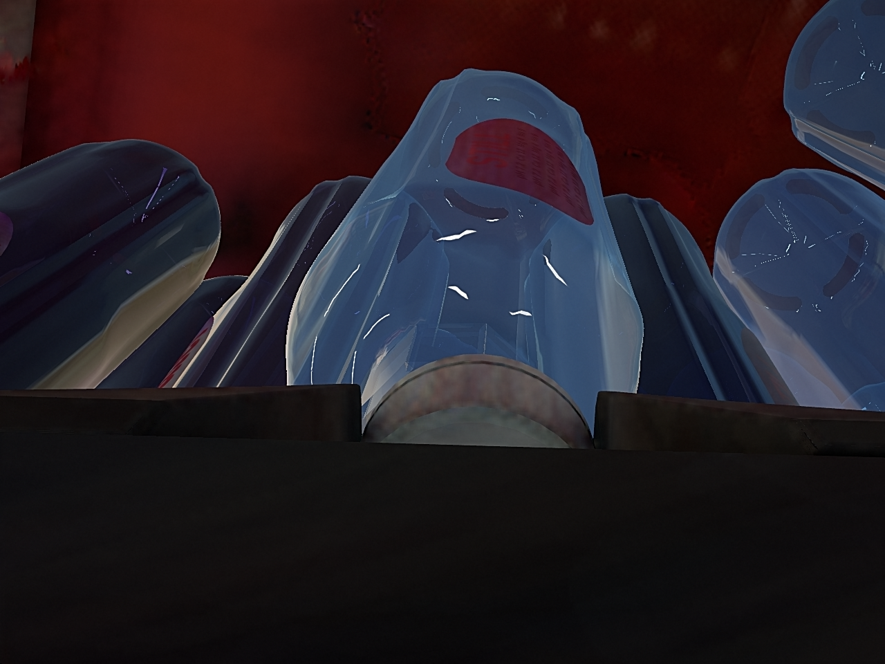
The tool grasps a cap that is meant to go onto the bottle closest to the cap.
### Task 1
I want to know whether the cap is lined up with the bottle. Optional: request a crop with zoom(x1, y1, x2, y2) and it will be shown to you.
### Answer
zoom(270, 120, 770, 620)
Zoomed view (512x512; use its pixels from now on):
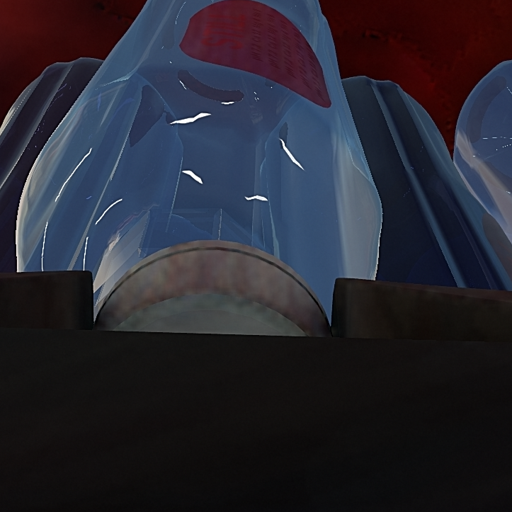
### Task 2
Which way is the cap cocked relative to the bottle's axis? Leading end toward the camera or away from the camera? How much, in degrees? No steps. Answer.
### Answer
Away, 4 degrees
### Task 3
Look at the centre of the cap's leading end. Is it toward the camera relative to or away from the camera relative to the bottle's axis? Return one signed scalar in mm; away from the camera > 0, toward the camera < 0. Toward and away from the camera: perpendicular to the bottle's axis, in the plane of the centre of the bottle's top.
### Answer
1.2
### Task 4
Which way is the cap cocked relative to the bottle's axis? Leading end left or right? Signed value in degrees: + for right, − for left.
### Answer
-1
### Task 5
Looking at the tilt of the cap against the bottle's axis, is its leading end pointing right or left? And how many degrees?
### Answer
Left, 1 degree
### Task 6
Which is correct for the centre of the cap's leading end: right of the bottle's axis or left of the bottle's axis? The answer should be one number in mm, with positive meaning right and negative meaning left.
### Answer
4.3
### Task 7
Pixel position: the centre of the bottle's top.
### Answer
[181, 334]
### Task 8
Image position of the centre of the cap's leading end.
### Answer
[211, 355]
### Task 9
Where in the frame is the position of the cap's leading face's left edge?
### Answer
[91, 340]
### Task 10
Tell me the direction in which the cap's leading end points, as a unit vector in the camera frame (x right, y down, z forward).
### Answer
[0.05, -0.26, 0.96]
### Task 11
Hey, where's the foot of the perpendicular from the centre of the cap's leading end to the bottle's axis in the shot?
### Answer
[180, 342]
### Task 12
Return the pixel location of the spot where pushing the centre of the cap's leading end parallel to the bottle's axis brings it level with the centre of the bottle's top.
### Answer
[212, 347]
